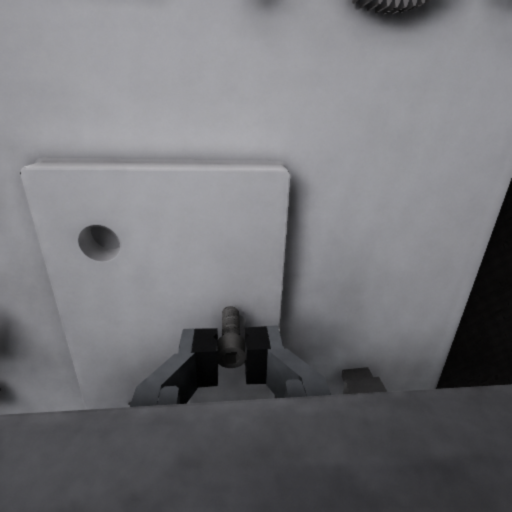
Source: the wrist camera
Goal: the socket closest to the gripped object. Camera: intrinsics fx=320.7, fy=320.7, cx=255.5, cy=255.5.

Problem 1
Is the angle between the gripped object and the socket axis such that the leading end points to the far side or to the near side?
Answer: Near side
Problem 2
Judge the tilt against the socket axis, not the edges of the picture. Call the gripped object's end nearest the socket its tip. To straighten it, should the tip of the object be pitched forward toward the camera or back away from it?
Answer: The tip should be pitched back away from the camera.
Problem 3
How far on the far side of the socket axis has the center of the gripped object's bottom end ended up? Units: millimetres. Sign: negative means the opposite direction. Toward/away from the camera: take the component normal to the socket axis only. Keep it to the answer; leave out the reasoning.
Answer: -7.7
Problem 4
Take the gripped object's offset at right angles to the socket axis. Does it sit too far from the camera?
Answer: No.
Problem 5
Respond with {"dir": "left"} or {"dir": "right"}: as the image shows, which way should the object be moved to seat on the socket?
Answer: {"dir": "right"}
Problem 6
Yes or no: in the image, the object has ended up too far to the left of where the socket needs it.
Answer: Yes
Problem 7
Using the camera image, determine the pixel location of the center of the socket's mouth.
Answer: (236, 322)
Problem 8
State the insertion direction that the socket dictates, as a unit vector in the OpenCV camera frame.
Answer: [-0.09, -0.42, 0.90]
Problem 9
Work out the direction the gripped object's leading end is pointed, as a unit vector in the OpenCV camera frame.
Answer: [-0.08, -0.52, 0.85]
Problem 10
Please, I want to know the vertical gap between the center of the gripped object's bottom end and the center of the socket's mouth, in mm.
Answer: 1.8 mm
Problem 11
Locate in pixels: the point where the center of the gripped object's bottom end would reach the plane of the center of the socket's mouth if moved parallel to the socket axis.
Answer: (230, 310)
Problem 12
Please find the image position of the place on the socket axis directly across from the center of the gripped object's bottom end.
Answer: (236, 324)
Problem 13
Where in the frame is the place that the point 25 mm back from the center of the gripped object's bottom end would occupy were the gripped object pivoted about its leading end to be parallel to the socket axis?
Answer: (231, 347)
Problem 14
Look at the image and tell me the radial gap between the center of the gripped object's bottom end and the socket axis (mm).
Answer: 8.2 mm
